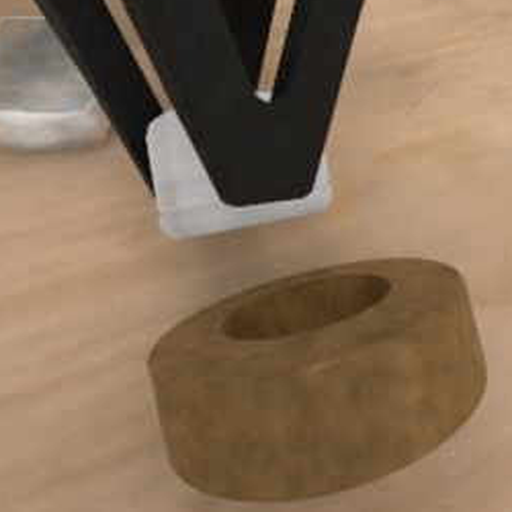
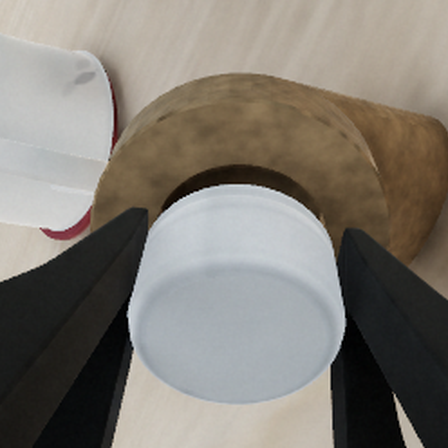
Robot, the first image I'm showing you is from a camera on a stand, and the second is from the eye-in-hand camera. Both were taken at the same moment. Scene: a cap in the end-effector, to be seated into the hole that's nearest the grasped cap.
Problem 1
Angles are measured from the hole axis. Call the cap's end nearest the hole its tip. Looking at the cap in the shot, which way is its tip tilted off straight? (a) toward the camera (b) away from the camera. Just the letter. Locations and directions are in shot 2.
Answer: a

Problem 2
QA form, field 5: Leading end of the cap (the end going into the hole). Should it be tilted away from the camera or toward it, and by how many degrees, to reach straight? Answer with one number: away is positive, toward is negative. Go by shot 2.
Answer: 4°

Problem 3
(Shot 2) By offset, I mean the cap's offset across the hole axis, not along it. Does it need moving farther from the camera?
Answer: Yes.

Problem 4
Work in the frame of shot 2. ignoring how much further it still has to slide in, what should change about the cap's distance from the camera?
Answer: make it farther
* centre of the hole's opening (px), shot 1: (306, 302)
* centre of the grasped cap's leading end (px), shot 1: (251, 224)
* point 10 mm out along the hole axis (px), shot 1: (294, 253)
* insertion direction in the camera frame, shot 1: [0.24, 0.97, -0.04]
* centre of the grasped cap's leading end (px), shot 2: (238, 256)
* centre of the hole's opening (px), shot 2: (240, 241)
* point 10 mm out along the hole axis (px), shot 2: (239, 268)
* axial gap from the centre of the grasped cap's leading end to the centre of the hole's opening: 18.1 mm
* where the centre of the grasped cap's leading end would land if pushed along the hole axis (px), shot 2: (240, 206)
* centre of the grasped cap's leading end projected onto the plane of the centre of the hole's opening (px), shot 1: (273, 317)

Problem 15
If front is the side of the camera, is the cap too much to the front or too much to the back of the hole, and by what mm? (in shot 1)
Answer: Too much to the front, 4.3 mm.

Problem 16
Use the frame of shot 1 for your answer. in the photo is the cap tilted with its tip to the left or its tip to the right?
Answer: left

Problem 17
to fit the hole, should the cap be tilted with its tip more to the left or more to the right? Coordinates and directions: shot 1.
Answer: right
